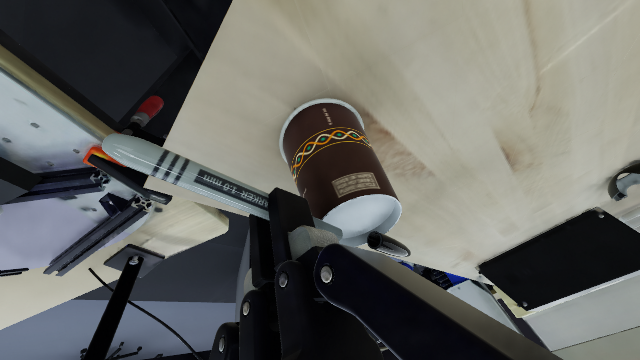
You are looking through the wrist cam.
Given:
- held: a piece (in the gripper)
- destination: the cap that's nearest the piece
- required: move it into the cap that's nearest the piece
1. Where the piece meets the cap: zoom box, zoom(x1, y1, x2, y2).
zoom(310, 200, 410, 300)
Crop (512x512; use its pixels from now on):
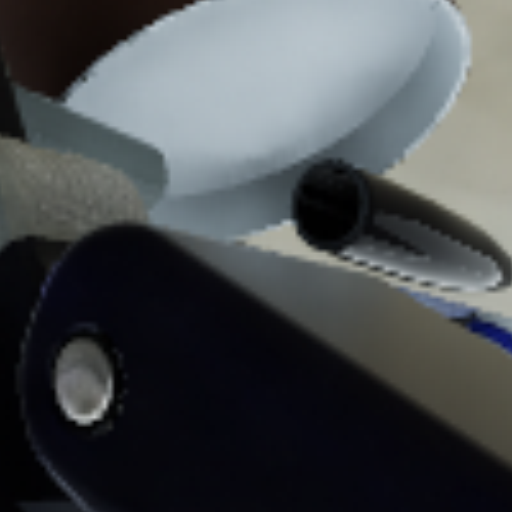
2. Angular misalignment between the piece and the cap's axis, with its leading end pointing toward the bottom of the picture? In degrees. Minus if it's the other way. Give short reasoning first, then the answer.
Leading end at (140, 179)
10 mm back along its center line: (83, 156)
If it were straight, that would be at (83, 159)
The difference has a component of 3.0 px toward the top of the picture
At about 8.66 px/mm, that's 3.0 / 8.66 = 0.3 mm
Its rear end leans asin(0.3 / 10) = 2° that way, so its leading end points toward the bottom of the picture
Answer: +2
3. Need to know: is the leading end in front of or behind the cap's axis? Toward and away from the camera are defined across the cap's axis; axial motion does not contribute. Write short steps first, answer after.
Leading end at (140, 179), cap at (328, 204)
Gap along the axis ≈ 32.5 mm
Pushed straight in, it lands at (293, 233)
Its miss has a component of 25.3 px away from the viewer
Scale that way ≈ 6.12 px/mm
Offset = 25.3 / 6.12 = 4.1 mm
Answer: behind
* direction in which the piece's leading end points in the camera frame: [0.72, 0.42, 0.55]
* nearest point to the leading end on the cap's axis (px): (177, 145)
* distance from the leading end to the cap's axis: 6.8 mm
